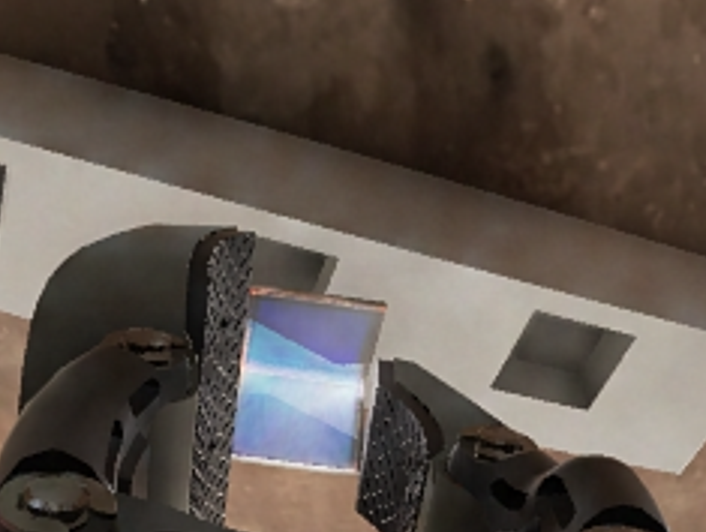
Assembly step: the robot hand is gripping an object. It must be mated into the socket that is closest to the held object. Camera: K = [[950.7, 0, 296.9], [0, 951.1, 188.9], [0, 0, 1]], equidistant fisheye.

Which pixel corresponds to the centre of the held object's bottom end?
(309, 337)
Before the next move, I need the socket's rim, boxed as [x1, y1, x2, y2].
[189, 224, 339, 343]
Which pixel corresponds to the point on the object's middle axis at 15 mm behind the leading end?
(304, 408)
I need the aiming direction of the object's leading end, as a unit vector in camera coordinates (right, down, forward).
[0.06, -0.58, 0.81]
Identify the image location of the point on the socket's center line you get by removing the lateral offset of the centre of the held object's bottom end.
(249, 388)
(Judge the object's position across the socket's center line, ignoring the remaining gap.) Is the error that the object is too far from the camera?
No
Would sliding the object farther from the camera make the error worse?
No
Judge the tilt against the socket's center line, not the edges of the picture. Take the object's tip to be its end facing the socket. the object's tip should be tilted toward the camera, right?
no
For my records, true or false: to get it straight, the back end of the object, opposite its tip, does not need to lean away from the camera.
True
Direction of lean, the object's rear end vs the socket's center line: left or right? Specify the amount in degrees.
0 deg
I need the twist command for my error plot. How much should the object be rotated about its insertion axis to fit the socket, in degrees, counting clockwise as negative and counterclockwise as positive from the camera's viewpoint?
-8°
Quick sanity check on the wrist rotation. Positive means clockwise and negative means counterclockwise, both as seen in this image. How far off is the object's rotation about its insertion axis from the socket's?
-8°
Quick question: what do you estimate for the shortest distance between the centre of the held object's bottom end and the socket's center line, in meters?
0.0154 m
